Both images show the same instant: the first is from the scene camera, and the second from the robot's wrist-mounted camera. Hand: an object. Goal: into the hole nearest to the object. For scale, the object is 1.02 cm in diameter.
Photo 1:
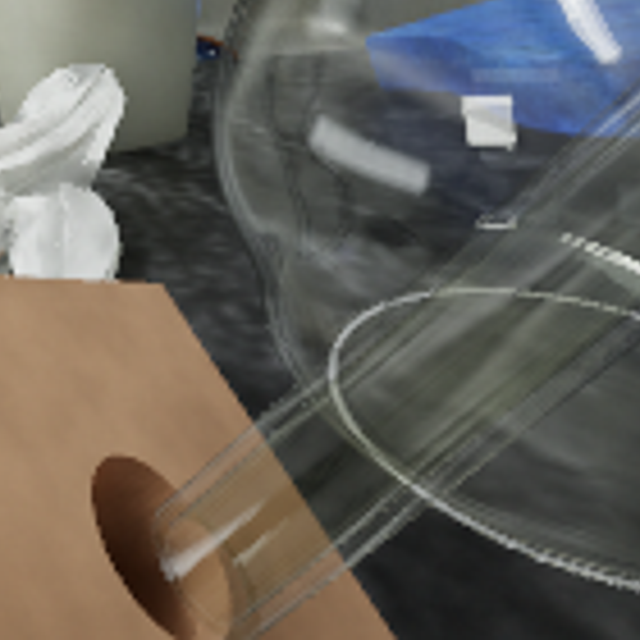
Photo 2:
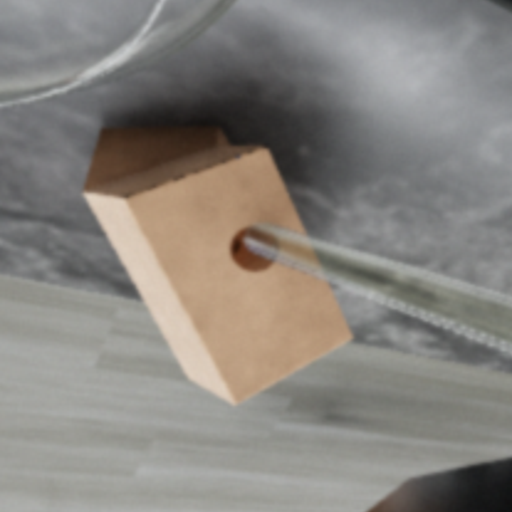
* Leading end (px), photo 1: (205, 570)
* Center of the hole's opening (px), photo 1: (161, 544)
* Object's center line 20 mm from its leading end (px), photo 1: (392, 414)
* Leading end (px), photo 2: (261, 238)
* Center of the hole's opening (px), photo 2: (255, 248)
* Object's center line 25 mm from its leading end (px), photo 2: (295, 249)
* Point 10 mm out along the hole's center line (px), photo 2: (269, 251)
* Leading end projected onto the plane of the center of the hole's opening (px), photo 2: (260, 238)
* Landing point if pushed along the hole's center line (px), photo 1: (197, 576)
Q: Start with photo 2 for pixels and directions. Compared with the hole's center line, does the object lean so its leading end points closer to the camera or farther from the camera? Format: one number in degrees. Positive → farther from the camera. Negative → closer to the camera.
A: +1
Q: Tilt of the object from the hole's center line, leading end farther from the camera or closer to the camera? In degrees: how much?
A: 1 deg farther
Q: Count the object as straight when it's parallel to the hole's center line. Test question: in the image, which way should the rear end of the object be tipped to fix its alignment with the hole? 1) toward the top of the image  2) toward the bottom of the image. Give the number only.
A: 1
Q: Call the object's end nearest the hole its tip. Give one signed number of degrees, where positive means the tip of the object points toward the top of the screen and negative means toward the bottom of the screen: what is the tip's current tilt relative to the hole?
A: 3
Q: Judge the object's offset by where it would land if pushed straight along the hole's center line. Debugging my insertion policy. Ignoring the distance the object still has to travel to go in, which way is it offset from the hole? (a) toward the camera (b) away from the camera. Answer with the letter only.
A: b
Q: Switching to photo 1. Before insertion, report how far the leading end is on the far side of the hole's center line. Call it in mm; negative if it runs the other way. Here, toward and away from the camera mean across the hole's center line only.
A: +2.0
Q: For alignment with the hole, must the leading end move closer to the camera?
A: Yes
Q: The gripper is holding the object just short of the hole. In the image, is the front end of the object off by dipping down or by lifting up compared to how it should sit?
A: down
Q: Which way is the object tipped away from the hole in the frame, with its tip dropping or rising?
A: dropping
